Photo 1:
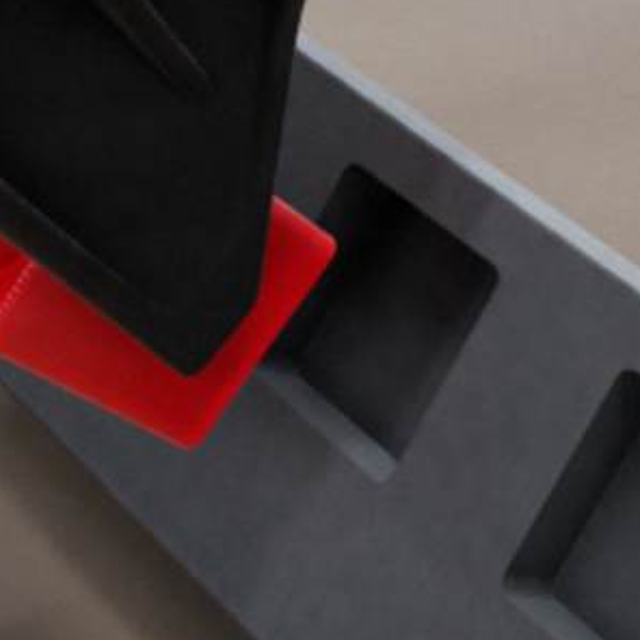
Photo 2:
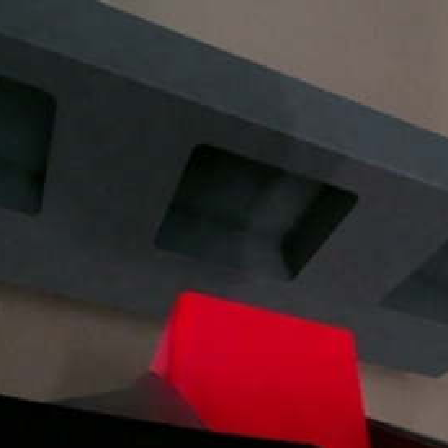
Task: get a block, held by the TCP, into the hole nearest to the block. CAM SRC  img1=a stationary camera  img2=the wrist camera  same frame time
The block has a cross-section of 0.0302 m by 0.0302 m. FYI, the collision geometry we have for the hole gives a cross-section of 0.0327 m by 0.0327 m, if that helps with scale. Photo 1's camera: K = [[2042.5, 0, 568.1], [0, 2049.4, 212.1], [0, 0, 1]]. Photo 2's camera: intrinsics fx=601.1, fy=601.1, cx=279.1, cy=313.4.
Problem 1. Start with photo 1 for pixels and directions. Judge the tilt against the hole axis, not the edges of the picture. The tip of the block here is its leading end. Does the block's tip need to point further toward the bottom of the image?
No
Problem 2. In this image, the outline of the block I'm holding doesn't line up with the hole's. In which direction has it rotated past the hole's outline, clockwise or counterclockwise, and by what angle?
Counterclockwise, 2°.
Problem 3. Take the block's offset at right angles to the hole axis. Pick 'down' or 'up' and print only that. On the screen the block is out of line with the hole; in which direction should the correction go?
up
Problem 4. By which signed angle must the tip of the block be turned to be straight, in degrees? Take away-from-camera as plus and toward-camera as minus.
-2°
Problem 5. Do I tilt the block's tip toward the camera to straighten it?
Yes.
